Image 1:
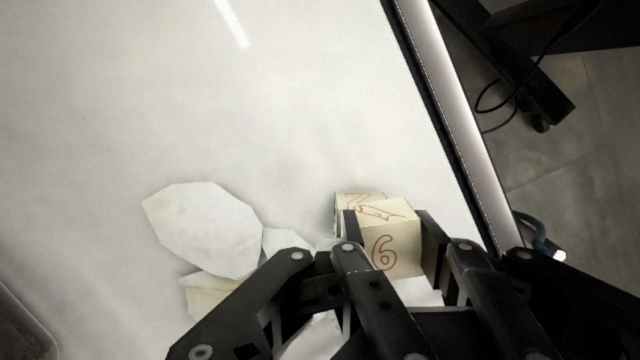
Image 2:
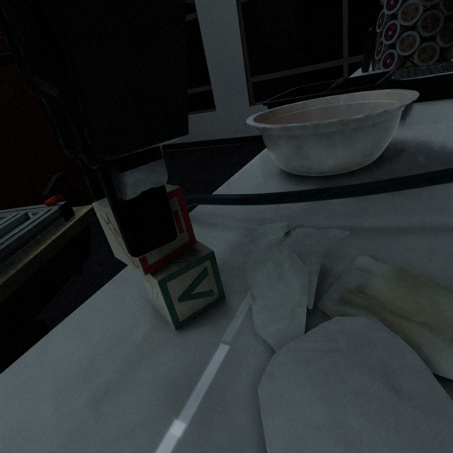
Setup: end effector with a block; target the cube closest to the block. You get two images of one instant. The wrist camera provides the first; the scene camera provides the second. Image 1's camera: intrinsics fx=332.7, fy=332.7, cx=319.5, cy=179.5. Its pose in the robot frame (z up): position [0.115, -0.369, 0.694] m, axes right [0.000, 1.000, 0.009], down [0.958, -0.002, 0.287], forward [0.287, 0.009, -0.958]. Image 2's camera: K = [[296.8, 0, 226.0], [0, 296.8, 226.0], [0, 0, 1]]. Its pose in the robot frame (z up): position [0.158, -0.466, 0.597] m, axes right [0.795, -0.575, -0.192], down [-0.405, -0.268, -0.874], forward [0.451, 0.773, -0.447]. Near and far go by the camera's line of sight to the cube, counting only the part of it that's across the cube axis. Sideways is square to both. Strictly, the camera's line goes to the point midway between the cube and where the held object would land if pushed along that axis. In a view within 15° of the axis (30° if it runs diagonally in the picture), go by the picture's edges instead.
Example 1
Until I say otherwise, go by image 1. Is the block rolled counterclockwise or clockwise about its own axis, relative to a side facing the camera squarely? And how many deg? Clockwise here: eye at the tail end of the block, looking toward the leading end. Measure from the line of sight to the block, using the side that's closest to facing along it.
15° clockwise

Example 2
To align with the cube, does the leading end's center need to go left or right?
left

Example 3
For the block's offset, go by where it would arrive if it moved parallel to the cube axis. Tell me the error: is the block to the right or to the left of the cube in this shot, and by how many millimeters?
To the right, 9 millimeters

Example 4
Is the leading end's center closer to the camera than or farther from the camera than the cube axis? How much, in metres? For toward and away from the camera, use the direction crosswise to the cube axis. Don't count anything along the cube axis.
0.002 m closer

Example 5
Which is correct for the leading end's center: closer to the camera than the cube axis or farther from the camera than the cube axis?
closer

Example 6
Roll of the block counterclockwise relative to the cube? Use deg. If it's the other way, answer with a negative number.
9

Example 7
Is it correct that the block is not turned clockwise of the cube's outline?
Yes

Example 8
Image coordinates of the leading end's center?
(378, 226)

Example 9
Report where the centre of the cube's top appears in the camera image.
(364, 233)

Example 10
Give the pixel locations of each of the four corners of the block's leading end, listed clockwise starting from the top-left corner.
(346, 205), (403, 196), (408, 246), (353, 254)

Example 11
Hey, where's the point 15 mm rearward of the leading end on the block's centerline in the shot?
(383, 238)

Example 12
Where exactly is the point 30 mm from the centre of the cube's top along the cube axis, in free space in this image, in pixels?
(372, 261)

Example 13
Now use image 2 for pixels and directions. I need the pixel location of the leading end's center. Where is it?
(155, 250)

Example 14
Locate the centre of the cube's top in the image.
(172, 253)

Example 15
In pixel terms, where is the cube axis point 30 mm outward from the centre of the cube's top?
(153, 196)

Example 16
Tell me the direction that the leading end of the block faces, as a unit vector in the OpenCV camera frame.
[0.20, 0.87, 0.44]

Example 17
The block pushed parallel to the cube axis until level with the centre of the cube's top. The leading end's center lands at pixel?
(156, 253)

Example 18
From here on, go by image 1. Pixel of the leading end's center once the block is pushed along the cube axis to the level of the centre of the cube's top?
(377, 224)
